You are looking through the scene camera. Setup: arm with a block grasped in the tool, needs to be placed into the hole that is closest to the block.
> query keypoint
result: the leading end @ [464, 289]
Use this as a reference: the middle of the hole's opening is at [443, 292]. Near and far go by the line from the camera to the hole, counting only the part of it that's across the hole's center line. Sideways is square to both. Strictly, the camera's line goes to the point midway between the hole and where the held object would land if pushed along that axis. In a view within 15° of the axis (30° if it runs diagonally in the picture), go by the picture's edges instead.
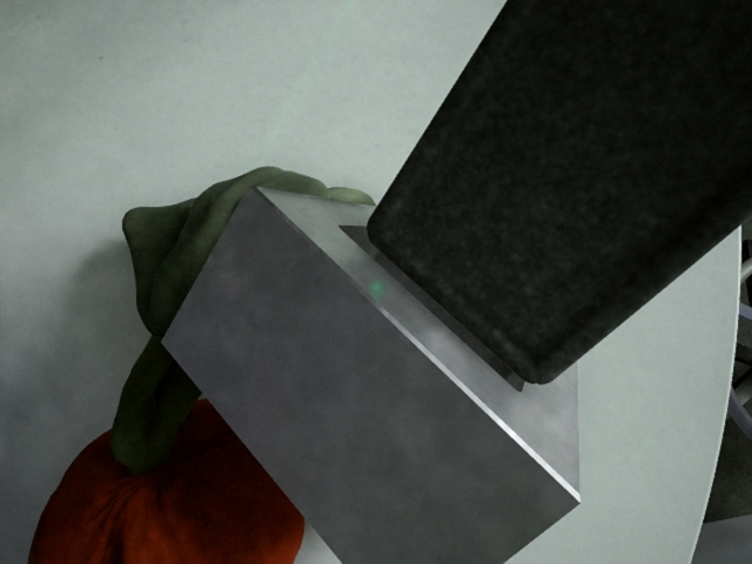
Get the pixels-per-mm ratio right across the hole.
4.2
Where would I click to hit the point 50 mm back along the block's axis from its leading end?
[637, 89]
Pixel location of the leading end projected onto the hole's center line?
[454, 280]
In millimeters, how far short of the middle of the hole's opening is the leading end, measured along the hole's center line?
4 mm
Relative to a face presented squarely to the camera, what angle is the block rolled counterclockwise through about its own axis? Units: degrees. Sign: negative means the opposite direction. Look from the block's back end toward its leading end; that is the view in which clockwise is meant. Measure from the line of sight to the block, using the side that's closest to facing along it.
-4
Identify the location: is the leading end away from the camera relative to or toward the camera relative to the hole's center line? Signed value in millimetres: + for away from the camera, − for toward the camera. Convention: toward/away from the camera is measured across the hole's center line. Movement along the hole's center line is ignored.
-1
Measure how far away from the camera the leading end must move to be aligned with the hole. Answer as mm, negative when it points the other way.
1
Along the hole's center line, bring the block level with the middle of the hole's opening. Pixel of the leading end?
[454, 302]
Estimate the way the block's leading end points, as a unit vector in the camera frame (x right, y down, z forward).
[-0.50, 0.71, 0.50]
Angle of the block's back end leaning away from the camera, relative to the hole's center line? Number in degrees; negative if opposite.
-10
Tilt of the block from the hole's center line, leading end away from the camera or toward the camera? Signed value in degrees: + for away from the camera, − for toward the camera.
10
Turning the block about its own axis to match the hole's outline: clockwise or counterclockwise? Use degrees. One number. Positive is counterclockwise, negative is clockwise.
-2
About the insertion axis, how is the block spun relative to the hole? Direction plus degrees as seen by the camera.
CCW 2°
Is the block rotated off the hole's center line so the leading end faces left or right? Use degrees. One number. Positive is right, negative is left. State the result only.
0
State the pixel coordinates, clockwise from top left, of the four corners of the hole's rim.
[334, 223], [394, 227], [536, 350], [520, 394]
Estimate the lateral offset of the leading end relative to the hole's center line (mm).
3 mm
